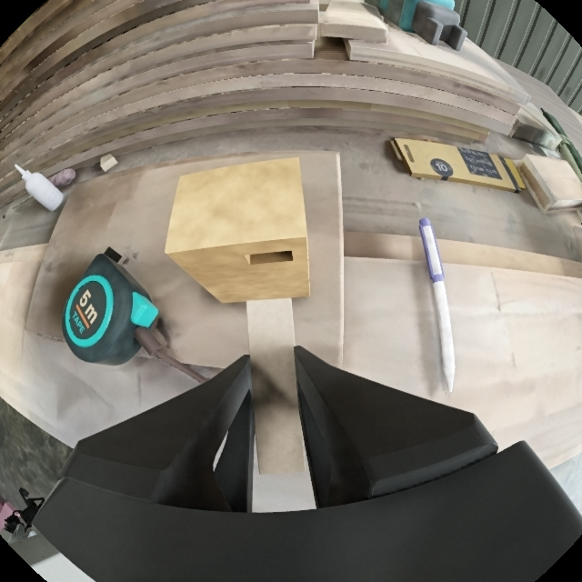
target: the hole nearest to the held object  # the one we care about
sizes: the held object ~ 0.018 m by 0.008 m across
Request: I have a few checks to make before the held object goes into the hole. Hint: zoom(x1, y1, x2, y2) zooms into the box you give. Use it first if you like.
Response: zoom(160, 200, 460, 500)
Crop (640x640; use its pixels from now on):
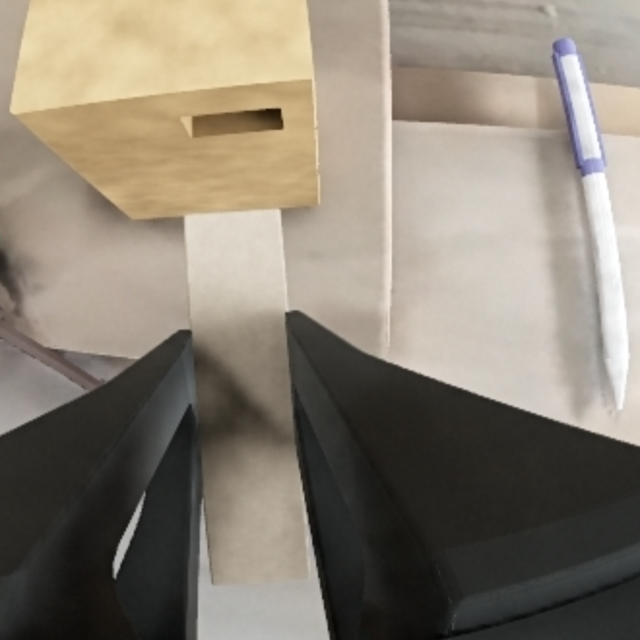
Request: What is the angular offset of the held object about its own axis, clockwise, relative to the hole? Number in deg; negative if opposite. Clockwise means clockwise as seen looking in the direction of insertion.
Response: +7
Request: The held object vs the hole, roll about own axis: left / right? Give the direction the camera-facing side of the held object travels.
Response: right
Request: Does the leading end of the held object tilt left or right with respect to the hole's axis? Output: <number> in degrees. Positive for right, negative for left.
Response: -1
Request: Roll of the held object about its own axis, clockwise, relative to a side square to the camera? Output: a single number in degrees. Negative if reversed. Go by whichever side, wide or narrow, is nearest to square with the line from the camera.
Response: -1
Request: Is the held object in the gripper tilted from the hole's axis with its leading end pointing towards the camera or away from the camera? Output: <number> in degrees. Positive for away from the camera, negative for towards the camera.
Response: -2
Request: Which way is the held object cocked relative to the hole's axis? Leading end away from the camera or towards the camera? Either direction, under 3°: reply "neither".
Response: neither
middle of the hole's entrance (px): [233, 123]
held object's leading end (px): [232, 216]
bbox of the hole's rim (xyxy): [179, 107, 284, 138]
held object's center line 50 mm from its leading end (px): [251, 479]
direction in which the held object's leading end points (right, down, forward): [-0.08, -0.96, 0.28]
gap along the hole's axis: 19.7 mm
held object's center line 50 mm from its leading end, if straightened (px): [244, 481]
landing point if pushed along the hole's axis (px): [229, 123]
